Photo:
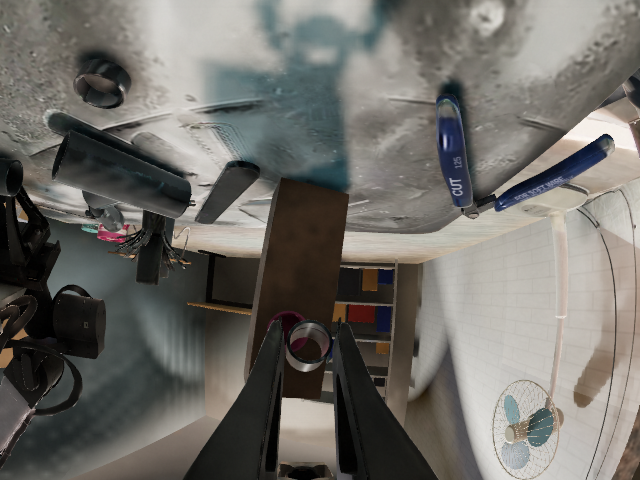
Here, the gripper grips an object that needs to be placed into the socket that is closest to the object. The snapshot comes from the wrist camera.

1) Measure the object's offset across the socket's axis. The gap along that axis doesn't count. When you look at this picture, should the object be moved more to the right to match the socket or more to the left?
left
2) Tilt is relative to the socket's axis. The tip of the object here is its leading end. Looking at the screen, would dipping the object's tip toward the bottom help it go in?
No
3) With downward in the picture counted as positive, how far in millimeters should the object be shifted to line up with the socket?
-6 mm
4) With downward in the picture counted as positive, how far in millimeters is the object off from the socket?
+6 mm
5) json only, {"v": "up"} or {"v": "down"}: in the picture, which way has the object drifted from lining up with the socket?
{"v": "down"}
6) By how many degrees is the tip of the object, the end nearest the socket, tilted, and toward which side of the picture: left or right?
8° to the right
